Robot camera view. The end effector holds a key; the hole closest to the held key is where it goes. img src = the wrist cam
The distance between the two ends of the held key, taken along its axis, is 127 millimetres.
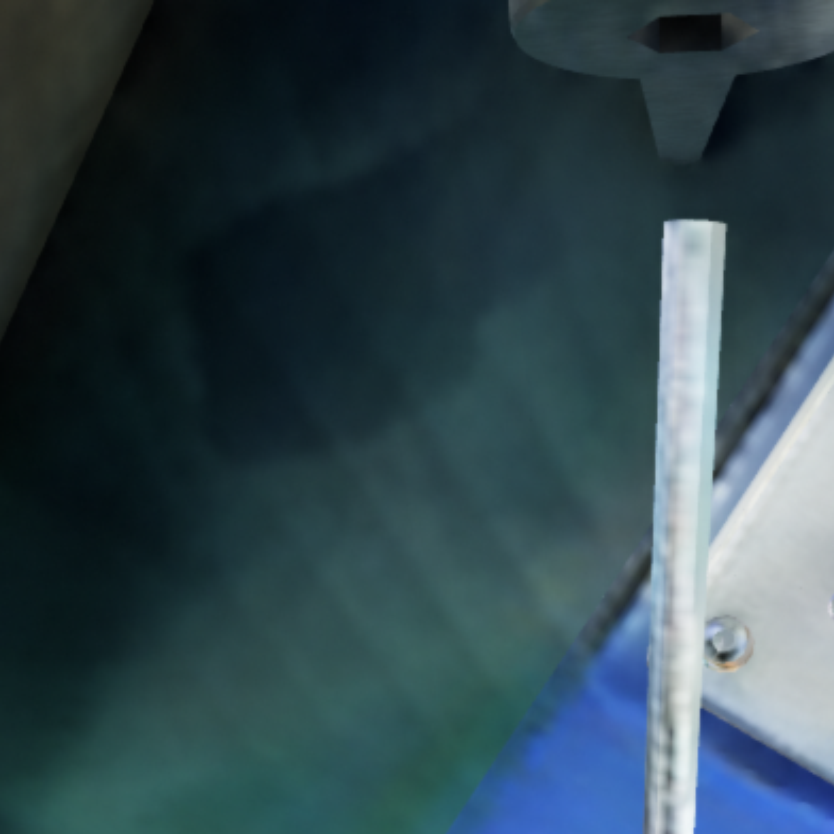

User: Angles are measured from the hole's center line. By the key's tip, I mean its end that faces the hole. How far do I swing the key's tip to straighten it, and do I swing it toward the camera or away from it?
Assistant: 2°, away from the camera
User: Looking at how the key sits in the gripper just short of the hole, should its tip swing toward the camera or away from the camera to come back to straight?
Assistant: Its tip should swing 2° away from the camera.
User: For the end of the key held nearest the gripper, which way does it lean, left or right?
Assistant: left
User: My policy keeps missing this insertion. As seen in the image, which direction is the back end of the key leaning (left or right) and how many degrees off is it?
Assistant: Left, 4 degrees
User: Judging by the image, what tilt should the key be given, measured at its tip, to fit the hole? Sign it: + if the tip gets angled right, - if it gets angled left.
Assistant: -4°
